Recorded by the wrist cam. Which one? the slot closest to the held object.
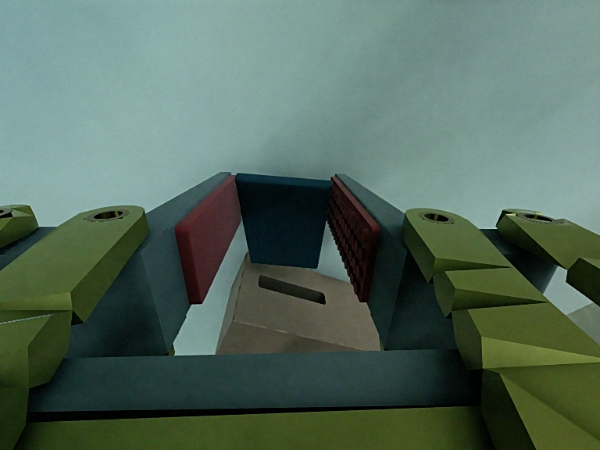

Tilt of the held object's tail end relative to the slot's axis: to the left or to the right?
Left
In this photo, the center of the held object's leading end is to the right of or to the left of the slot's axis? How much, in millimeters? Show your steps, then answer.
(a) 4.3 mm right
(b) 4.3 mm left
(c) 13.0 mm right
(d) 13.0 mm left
Leading end at [284, 263], slot at [293, 290]
Gap along the axis ≈ 12.8 mm
Pushed straight in, it lands at [276, 277]
Its miss has a component of 21.0 px to the left
Scale that way ≈ 1.62 px/mm
Offset = 21.0 / 1.62 = 13.0 mm
Answer: d
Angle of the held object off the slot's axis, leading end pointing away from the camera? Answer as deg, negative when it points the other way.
23
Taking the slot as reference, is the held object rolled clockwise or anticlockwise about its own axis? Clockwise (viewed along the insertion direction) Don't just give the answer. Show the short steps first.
Across its leading end, its midline runs from [250, 260] to [317, 266]
Matched to the slot, that would run from [250, 262] to [317, 264]
So it's rolled about 4° clockwise
Answer: Clockwise
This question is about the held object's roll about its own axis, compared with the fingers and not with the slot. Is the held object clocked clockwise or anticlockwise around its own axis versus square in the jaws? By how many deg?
6 degrees clockwise
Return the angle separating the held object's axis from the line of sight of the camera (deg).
33
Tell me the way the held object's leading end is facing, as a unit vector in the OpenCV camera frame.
[-0.04, 0.67, 0.74]
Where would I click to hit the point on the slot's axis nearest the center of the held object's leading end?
[302, 276]
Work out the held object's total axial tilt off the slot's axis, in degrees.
27
